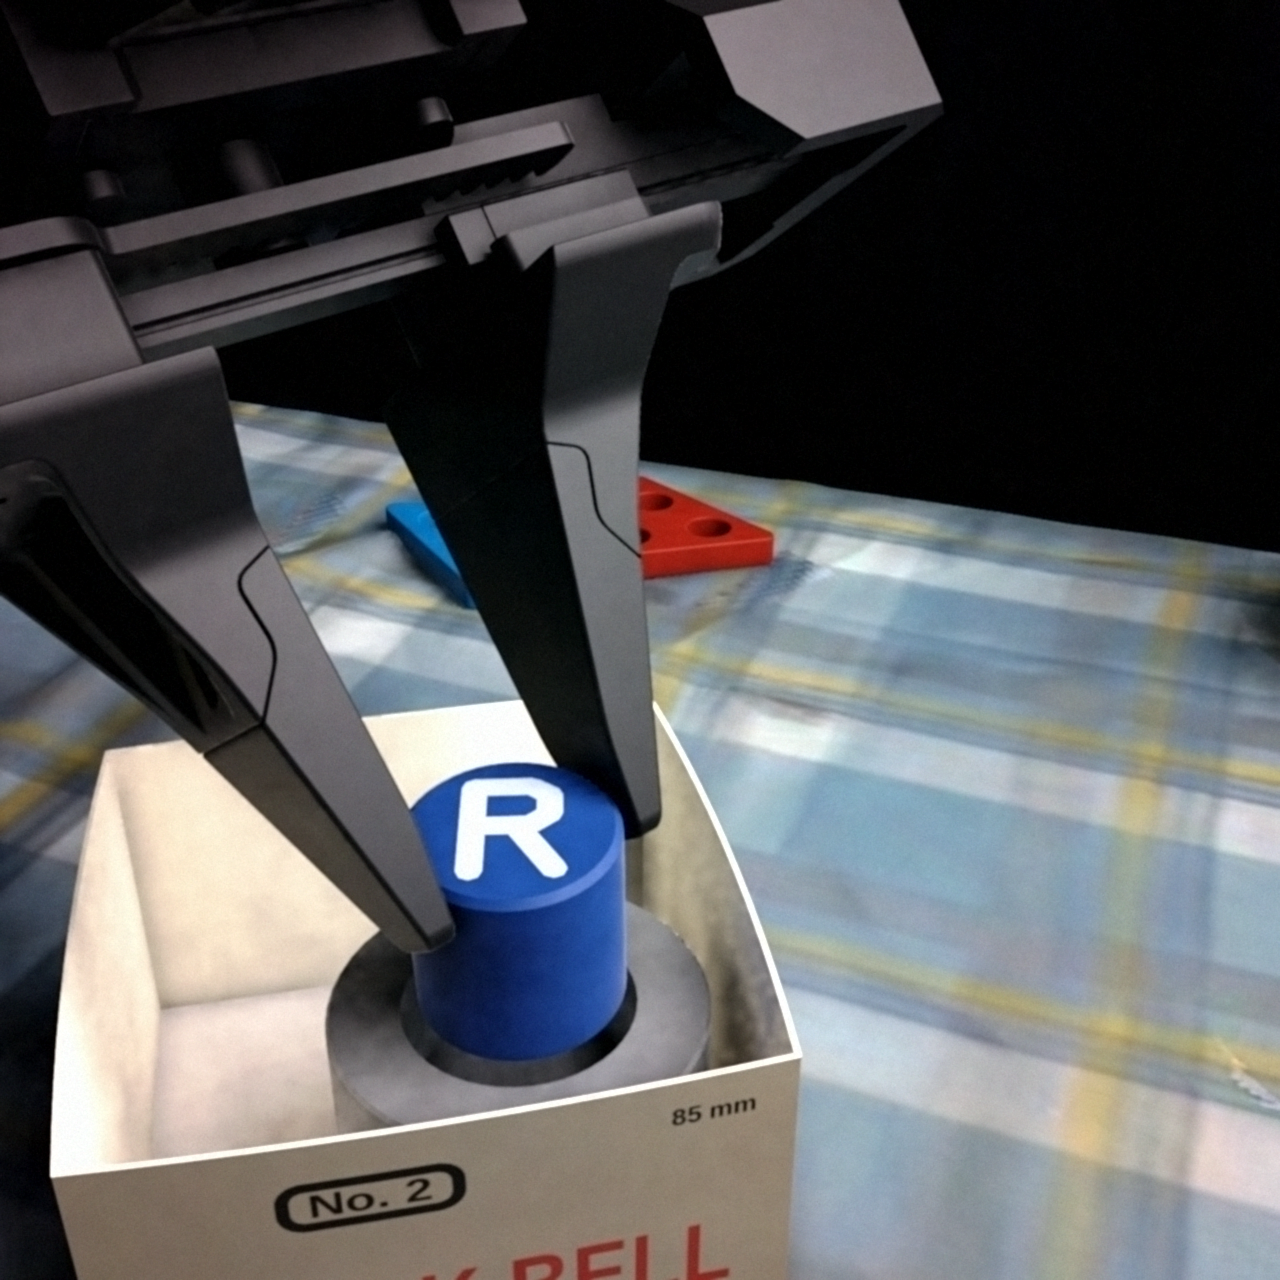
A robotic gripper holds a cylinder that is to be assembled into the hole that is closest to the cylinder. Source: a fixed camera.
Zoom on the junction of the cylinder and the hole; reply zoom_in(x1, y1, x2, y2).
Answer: zoom_in(300, 690, 810, 1200)
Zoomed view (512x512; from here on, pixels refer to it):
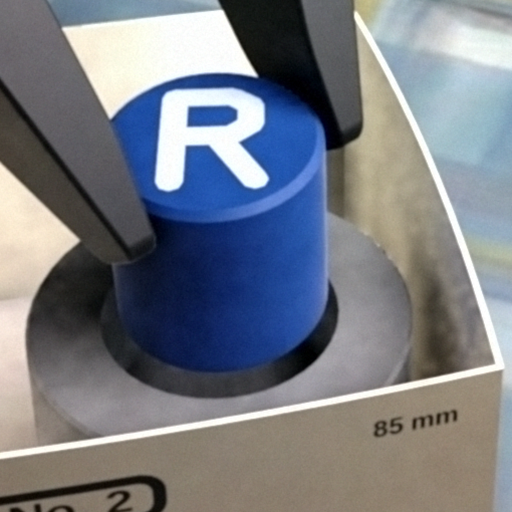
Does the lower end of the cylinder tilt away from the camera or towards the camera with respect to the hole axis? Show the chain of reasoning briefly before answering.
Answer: Lower end at (223, 296)
20 mm back along its center line: (215, 188)
If it were straight, that would be at (217, 179)
The difference has a component of 8.3 px towards the camera
At about 4.85 px/mm, that's 8.3 / 4.85 = 1.7 mm
Its back end leans asin(1.7 / 20) = 5° that way, so its lower end points away from the camera
Answer: Away
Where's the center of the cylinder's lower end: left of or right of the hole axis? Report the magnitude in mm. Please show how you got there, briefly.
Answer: Lower end at (223, 296), hole at (220, 311)
Gap along the axis ≈ 2.7 mm
Pushed straight in, it lands at (223, 311)
Its miss has a component of 3.7 px right
Scale that way ≈ 7.37 px/mm
Offset = 3.7 / 7.37 = 0.5 mm
Answer: 0.5 mm right
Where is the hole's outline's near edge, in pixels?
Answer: (224, 399)
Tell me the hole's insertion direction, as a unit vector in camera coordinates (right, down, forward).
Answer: [0.00, 0.87, 0.50]
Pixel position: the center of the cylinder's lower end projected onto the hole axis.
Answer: (219, 296)
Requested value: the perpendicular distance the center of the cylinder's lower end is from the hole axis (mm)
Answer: 0.5
